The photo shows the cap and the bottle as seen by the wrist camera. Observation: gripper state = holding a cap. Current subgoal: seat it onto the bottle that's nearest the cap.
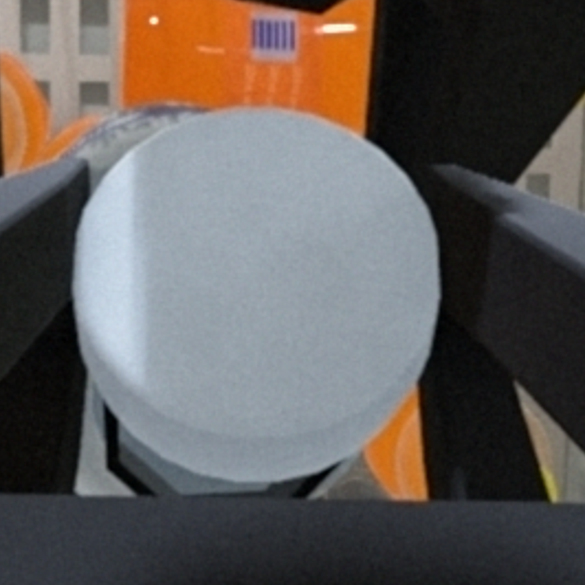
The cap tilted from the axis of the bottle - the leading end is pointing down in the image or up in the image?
down
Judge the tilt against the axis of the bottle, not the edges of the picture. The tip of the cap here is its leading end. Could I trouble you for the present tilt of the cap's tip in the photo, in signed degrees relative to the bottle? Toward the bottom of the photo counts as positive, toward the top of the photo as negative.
+34°
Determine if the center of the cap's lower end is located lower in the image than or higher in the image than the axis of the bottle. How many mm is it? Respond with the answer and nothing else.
higher, 10.9 mm
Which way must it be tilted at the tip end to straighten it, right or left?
left
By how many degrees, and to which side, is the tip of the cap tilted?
4° to the right
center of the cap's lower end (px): (254, 319)
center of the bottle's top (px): (226, 413)
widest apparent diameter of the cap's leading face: 343 px
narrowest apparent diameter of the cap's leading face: 312 px
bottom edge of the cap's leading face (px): (257, 484)
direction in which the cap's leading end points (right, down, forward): [-0.04, 0.43, 0.90]
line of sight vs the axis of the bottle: 15°
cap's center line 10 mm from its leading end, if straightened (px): (268, 340)
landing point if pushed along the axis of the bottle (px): (242, 300)
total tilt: 35°
